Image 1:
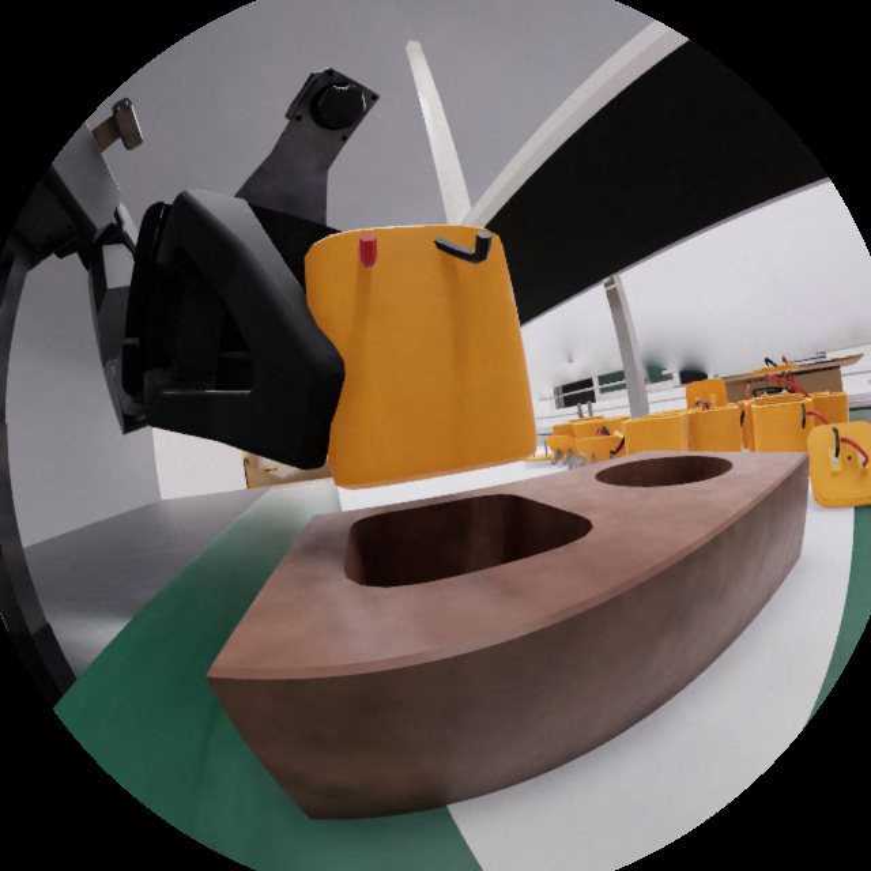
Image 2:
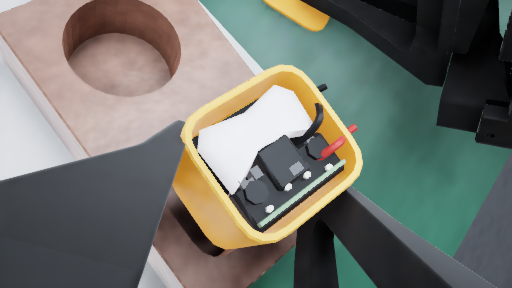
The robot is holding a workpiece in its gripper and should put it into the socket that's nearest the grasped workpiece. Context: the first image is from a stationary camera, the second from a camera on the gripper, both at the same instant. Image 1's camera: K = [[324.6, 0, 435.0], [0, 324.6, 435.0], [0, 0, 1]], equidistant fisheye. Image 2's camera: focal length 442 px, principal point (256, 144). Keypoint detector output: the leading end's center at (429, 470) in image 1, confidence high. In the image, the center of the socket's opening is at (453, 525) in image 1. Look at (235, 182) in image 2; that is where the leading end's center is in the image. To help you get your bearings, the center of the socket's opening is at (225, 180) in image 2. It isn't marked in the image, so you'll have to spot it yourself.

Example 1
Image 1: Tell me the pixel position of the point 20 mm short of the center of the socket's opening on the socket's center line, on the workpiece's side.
(437, 405)
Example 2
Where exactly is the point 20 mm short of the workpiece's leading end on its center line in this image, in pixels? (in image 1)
(411, 353)
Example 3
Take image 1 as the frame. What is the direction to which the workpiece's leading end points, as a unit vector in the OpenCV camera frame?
[0.16, 0.99, -0.03]
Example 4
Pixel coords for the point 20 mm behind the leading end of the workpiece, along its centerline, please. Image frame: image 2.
(257, 163)
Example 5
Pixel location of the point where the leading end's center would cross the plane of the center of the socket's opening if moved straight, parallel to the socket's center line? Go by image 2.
(226, 190)
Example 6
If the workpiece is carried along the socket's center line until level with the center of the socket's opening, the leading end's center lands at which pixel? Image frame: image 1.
(437, 526)
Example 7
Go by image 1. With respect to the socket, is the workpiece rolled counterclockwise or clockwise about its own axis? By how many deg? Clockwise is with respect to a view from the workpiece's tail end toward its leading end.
2 degrees clockwise
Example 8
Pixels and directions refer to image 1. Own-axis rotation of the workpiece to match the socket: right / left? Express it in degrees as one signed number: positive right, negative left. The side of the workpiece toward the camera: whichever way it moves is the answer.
2
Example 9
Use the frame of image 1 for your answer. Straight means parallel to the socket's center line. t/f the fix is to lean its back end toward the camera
true
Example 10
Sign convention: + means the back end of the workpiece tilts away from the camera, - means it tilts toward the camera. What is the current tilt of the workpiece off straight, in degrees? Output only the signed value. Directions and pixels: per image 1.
+2
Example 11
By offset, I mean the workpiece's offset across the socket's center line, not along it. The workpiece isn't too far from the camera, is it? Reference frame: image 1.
Yes, it is.
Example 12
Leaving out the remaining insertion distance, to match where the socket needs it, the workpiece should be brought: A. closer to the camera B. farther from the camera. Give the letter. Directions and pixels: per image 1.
A
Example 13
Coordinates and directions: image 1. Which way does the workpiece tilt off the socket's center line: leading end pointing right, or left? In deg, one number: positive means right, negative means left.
1
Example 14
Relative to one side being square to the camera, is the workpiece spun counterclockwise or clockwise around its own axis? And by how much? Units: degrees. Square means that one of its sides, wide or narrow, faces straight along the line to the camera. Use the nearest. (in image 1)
8 degrees counterclockwise
